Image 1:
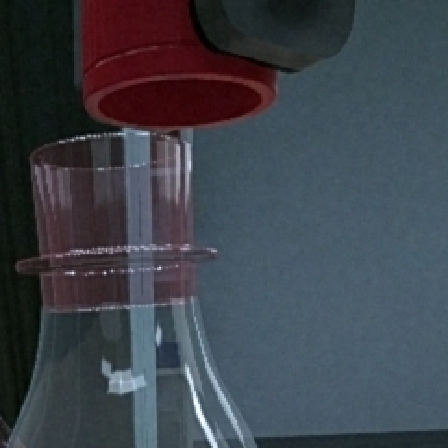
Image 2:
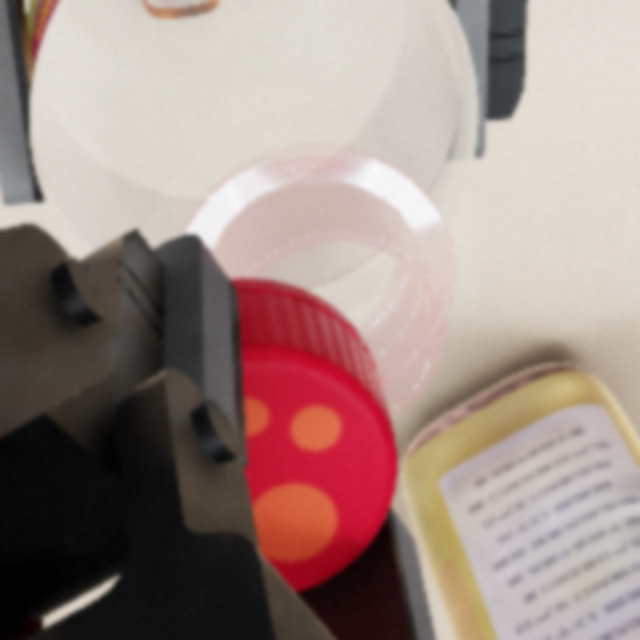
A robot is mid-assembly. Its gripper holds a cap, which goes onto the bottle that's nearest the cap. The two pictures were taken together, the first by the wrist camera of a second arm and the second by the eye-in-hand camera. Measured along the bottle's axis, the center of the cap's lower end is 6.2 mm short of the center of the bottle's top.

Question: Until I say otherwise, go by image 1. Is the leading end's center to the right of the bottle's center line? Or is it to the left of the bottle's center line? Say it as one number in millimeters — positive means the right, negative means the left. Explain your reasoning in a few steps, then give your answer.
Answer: Leading end at x=178, y=105, bottle at x=110, y=152
Gap along the axis ≈ 6.2 mm
Pushed straight on, it lands at x=179, y=153
Its miss has a component of 68.6 px to the right
Scale that way ≈ 6.42 px/mm
Offset = 68.6 / 6.42 = 10.7 mm
Final answer: 10.7
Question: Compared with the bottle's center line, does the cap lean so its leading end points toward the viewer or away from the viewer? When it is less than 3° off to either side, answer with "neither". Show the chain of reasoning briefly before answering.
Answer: Leading end at x=178, y=105
10 mm back along its center line: x=180, y=21
If it were straight, that would be at x=178, y=21
The difference has a component of 0.1 px away from the viewer
At about 2.79 px/mm, that's 0.1 / 2.79 = 0.0 mm
Its tail end leans asin(0.0 / 10) = 0° that way
Final answer: neither
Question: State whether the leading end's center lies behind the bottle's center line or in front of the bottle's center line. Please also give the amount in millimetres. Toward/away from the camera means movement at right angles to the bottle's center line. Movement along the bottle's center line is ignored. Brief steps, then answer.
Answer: Image 1: leading end at x=178, y=105, bottle at x=110, y=152
Image 2: leading end at x=241, y=405, bottle at x=334, y=338
Let g be the gap along the axis, d the offset away from image 1's camera, and s the offset to the right in image 1
s ≈ 10.7 mm
In image 1 it looks 5.4 mm out along the axis: 0.98 g - 0.18 d + 0.01 s = 5.4
In image 2 it looks 3.7 mm out along the axis: 0.45 g + 0.86 d - 0.24 s = 3.7
Solving: g = 6.1 mm, d = 4.1 mm
Final answer: 4.1 mm behind
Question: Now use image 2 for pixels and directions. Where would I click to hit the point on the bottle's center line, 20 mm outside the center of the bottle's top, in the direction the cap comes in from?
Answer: x=363, y=425
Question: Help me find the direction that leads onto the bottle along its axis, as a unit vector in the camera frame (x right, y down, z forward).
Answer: [-0.11, -0.40, 0.91]
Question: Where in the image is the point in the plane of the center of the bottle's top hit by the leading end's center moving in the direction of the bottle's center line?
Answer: x=236, y=379
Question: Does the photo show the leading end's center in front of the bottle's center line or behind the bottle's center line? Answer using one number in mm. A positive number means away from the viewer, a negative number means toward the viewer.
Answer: 1.7
